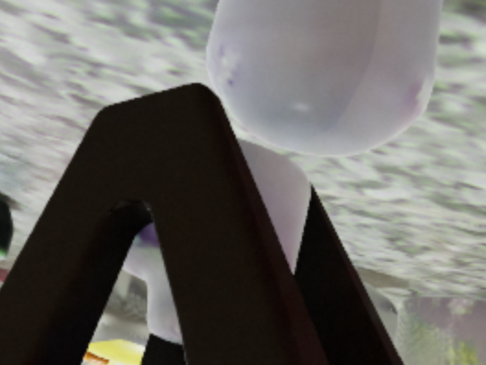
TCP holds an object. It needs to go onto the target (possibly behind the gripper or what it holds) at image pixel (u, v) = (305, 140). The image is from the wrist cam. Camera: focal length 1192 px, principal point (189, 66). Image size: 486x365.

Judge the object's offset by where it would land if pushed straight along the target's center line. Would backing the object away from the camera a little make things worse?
No
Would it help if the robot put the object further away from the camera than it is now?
Yes
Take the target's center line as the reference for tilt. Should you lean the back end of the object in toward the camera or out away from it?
away
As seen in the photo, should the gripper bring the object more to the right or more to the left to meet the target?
It should bring it more to the right.
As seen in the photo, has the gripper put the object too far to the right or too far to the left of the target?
It has put it too far to the left.
